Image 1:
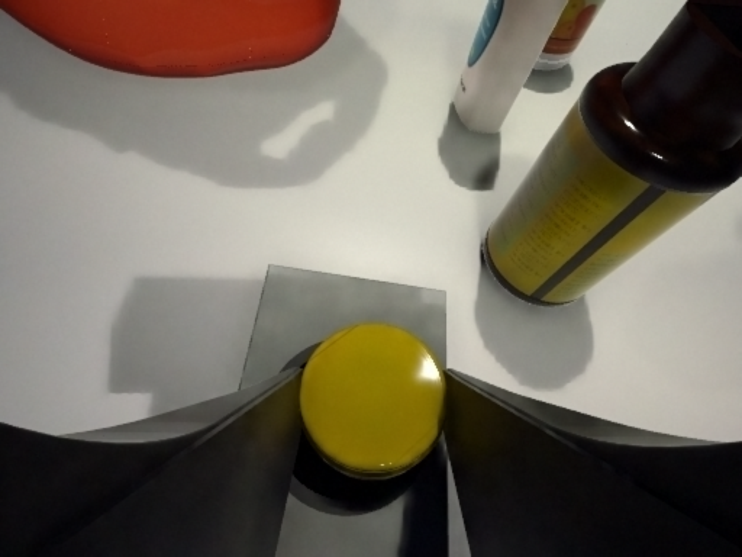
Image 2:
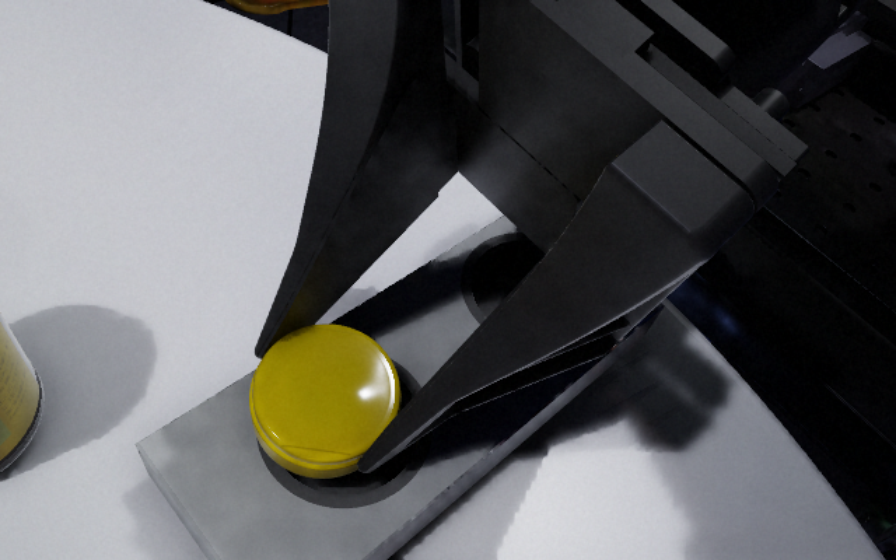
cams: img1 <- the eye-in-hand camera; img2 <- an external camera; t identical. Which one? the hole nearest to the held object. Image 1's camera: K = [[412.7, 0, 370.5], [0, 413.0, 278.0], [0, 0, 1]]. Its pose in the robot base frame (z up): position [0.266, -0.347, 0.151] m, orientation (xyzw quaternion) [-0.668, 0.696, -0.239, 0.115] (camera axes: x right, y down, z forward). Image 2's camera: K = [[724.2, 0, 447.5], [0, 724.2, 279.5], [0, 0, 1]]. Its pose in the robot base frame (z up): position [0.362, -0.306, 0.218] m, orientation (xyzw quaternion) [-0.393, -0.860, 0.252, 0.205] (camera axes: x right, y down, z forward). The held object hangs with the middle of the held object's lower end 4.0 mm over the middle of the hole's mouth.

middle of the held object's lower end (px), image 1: [372, 405]
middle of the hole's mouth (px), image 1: [349, 417]
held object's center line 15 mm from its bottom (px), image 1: [373, 389]
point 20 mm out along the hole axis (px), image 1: [358, 402]
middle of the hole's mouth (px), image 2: [346, 422]
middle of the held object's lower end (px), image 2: [324, 408]
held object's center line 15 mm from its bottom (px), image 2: [328, 389]
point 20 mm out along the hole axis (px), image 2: [349, 388]
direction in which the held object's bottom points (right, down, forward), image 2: [-0.22, 0.49, 0.85]
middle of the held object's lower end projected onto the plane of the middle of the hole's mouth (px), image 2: [323, 414]
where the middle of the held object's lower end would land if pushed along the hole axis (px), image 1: [369, 407]
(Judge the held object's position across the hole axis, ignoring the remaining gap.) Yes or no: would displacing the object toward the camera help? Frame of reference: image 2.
Yes
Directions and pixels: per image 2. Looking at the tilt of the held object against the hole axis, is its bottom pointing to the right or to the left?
left
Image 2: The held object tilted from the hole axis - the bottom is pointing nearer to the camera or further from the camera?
further
